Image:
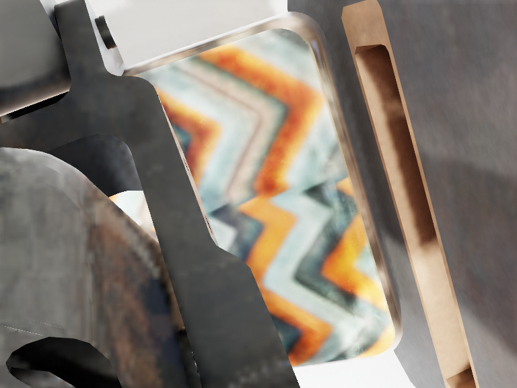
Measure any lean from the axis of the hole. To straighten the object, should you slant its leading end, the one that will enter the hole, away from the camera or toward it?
away
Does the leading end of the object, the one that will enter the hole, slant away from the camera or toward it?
toward
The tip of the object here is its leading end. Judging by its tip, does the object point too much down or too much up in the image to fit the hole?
down
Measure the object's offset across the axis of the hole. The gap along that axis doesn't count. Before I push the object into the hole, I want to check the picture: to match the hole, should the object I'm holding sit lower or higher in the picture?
lower
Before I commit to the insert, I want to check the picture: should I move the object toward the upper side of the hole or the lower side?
Move it toward the lower side in the picture.
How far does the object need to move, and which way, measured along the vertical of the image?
15 mm toward the bottom
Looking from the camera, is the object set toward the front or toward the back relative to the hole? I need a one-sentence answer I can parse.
It is set toward the back.
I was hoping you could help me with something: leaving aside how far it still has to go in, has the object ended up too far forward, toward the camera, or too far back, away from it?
back
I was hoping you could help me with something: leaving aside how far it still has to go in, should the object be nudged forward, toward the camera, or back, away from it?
forward
